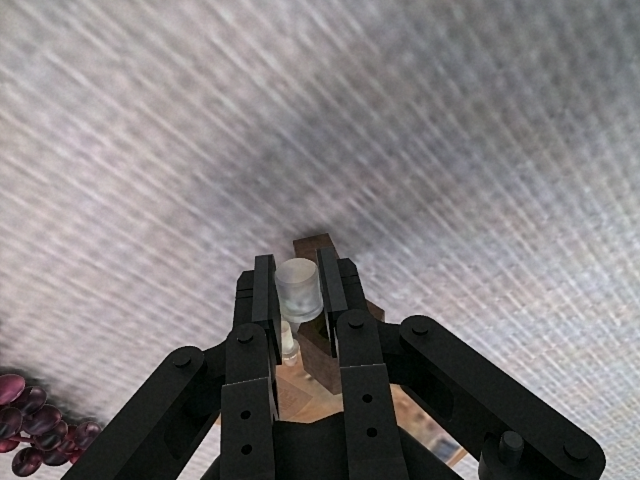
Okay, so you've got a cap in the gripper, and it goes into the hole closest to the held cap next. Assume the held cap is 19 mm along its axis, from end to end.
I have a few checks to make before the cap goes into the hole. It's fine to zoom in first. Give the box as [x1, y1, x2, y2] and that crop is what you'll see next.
[150, 190, 390, 430]
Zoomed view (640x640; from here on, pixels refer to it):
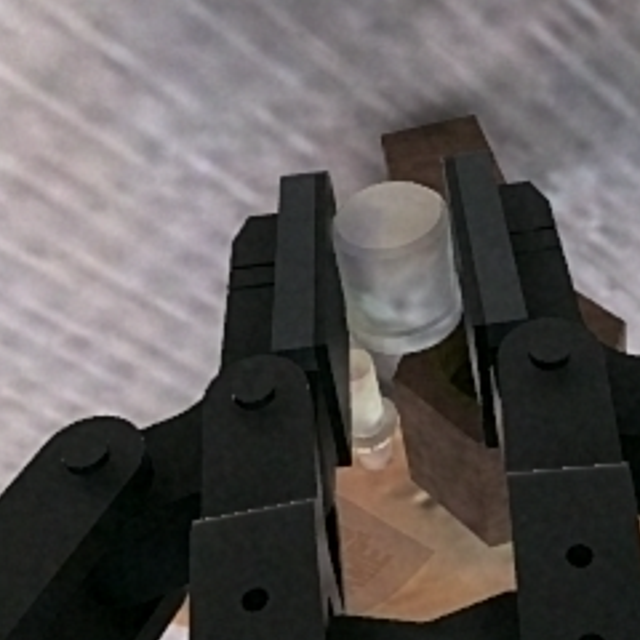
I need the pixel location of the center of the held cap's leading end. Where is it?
(404, 313)
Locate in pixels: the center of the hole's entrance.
(509, 348)
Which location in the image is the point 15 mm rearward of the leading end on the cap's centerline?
(392, 233)
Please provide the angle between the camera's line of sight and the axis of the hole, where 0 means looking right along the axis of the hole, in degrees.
42°
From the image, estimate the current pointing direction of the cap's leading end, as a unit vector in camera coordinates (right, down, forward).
[0.09, 0.82, 0.56]
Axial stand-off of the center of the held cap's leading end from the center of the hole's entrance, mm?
11 mm
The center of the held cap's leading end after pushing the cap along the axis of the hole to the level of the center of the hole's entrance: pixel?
(413, 365)
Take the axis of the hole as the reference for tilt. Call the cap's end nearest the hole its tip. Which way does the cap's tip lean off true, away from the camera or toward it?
Toward
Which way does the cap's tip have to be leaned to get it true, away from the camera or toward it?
Away
